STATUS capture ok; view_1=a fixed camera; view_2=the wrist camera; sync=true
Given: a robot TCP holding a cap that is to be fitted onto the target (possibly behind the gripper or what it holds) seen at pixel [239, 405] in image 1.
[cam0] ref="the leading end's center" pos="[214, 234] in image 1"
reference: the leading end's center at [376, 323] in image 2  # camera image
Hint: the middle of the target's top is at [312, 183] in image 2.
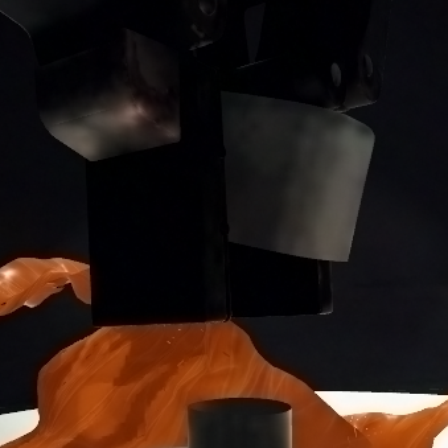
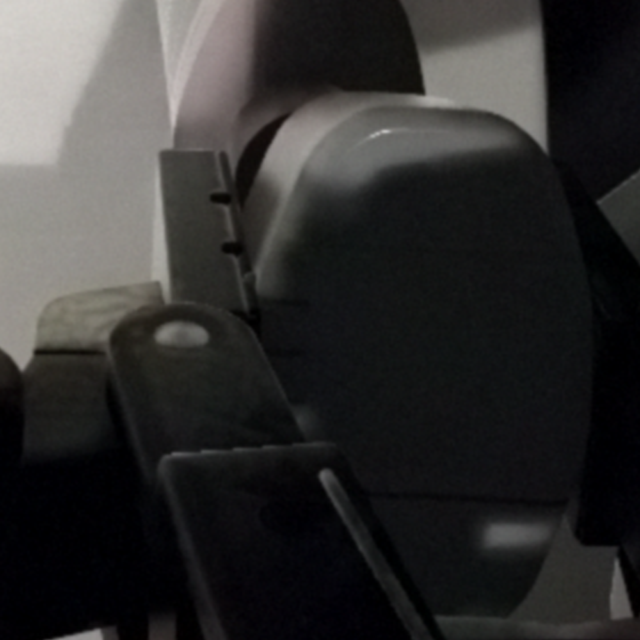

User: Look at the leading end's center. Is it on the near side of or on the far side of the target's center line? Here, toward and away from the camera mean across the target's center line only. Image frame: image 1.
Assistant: Near side
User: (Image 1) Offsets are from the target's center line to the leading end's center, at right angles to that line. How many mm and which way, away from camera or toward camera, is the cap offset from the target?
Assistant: 0.8 mm toward the camera.
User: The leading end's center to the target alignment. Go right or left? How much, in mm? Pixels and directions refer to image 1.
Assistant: Right, 4.3 mm
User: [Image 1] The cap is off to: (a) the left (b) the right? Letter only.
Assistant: a
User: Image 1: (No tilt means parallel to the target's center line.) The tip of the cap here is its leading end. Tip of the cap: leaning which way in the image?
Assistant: Left
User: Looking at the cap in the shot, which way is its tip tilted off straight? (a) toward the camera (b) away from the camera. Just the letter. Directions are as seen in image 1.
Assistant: b
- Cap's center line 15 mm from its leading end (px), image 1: [231, 146]
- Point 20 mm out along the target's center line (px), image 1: [239, 289]
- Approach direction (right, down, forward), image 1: [0.00, 1.00, 0.00]
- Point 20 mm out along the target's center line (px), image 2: [335, 253]
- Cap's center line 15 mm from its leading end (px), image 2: [408, 360]
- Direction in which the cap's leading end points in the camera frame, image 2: [-0.06, 0.01, 1.00]
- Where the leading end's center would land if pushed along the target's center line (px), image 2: [336, 210]
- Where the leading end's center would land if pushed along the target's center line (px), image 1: [214, 405]
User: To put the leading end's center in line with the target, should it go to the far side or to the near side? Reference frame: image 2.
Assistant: Near side
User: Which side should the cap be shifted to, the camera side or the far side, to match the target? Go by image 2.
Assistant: The camera side, 4.1 mm.
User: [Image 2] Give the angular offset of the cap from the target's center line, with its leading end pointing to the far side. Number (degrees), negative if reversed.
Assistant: 12.3
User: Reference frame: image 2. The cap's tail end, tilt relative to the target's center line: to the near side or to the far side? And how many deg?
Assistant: Near side, 12.3°
